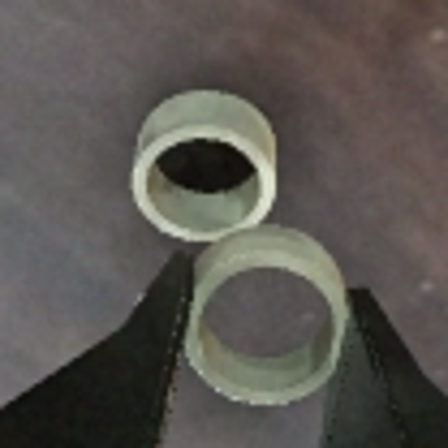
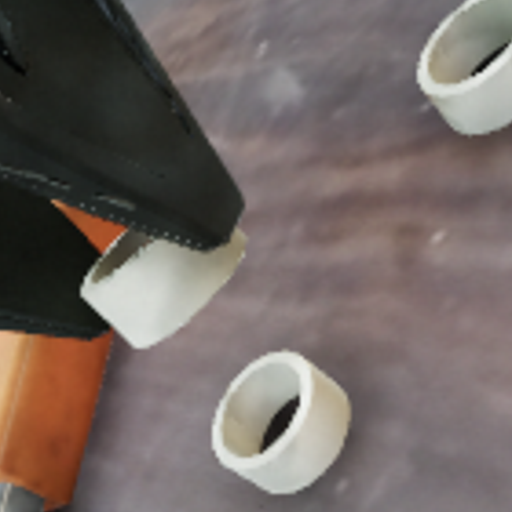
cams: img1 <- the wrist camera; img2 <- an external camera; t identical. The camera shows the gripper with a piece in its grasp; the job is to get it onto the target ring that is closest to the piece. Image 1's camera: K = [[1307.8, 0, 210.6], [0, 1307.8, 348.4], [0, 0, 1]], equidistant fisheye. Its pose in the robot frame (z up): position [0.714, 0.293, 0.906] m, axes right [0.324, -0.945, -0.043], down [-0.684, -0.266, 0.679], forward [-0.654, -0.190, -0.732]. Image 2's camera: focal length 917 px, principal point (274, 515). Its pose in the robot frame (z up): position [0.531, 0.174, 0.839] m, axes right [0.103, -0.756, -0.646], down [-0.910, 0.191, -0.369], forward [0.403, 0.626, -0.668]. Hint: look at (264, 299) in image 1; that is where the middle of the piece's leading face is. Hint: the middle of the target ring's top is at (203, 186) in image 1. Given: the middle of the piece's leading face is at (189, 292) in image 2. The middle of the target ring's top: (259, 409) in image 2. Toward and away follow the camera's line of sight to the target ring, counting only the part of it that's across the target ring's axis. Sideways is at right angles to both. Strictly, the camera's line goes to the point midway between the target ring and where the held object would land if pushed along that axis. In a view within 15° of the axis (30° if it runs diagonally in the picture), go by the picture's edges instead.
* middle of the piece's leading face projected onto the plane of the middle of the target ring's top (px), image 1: (267, 188)
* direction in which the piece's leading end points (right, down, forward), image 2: [0.64, 0.61, 0.46]
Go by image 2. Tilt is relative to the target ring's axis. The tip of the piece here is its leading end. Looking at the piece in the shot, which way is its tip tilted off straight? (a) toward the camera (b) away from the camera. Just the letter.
a
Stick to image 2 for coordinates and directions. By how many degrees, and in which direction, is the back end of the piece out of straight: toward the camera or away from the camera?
15.4°, away from the camera
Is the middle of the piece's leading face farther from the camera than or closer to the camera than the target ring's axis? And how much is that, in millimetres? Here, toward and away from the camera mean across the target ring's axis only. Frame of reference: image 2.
4.7 mm closer
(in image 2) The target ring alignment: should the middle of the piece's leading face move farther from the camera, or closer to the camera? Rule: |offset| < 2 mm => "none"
farther
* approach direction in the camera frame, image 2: [0.65, 0.37, 0.67]
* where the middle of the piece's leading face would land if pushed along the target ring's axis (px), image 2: (304, 378)
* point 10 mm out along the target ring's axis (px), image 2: (216, 380)
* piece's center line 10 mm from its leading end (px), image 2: (137, 236)
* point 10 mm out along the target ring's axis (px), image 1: (200, 227)
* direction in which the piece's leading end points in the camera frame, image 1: [0.02, -0.41, 0.91]
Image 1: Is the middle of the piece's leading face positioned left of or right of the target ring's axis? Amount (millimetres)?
9.3 mm right
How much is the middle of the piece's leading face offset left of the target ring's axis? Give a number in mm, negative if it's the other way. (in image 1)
-9.3
